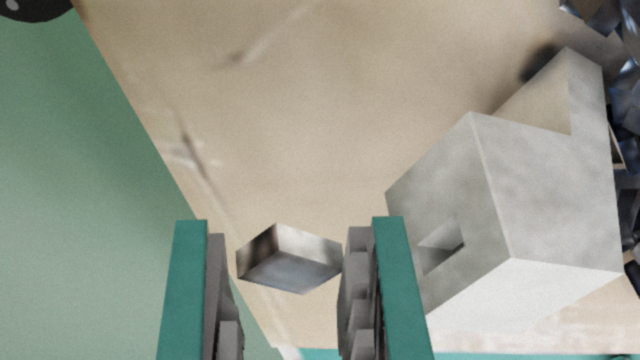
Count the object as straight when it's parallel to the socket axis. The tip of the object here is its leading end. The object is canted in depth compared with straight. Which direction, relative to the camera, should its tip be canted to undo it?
Toward the camera
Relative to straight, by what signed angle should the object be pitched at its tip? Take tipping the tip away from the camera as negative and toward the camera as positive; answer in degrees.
+11.1°
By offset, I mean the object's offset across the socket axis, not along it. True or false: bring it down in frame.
False
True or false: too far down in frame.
True
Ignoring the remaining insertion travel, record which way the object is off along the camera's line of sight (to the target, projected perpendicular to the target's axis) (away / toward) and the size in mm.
Away, 4.4 mm
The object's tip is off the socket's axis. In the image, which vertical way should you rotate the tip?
Up
